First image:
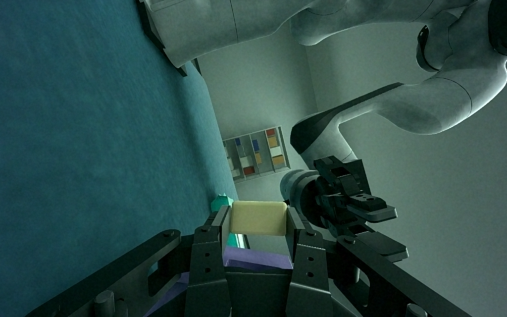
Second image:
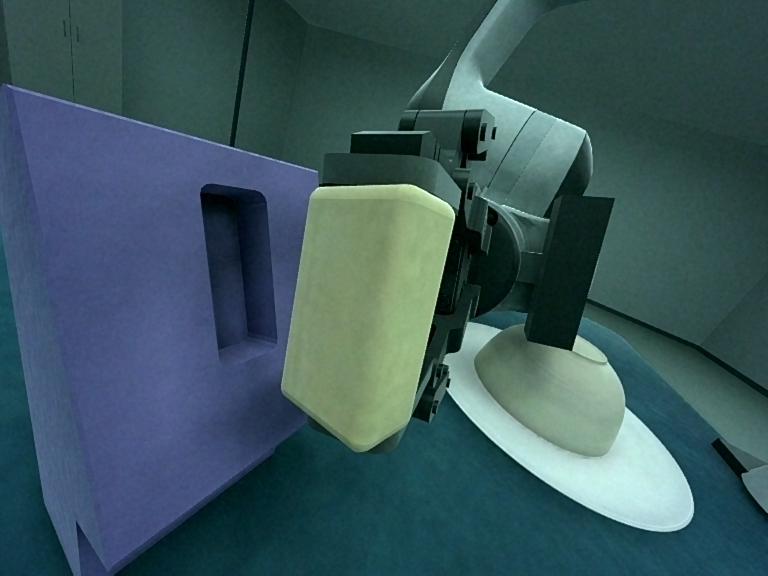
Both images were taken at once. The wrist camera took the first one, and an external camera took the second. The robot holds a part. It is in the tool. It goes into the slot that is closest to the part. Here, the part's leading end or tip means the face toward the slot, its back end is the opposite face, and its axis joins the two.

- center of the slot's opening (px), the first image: (255, 269)
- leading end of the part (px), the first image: (257, 233)
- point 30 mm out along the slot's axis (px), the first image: (261, 230)
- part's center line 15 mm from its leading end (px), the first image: (258, 213)
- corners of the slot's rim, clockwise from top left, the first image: (227, 258), (282, 268), (286, 280), (224, 270)
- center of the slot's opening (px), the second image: (244, 277)
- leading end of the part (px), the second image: (320, 294)
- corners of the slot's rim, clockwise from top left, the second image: (198, 181), (266, 191), (278, 348), (220, 371)
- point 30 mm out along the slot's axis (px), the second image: (331, 285)
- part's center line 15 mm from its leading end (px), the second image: (370, 315)
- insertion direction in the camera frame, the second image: [-0.86, -0.08, 0.51]
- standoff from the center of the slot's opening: 26.8 mm
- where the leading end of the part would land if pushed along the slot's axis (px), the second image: (245, 285)
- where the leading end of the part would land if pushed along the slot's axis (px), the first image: (252, 268)

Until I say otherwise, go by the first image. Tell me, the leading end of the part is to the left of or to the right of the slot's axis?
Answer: left

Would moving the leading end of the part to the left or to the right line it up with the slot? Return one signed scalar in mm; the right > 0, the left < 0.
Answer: 2.2

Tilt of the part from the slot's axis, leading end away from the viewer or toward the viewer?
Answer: toward

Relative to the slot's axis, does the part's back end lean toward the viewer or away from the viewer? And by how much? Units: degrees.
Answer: 9° away

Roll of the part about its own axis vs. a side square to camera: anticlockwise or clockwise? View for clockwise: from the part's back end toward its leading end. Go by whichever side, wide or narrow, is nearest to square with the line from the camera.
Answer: clockwise

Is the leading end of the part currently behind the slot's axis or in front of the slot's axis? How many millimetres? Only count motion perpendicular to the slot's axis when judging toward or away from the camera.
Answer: 0.3 mm in front

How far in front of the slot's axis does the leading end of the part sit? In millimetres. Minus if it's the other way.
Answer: 0.3

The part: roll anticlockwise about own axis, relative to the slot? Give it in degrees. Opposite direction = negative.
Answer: -8

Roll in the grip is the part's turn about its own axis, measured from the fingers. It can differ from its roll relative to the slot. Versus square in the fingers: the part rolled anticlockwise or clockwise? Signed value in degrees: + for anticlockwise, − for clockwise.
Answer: -6
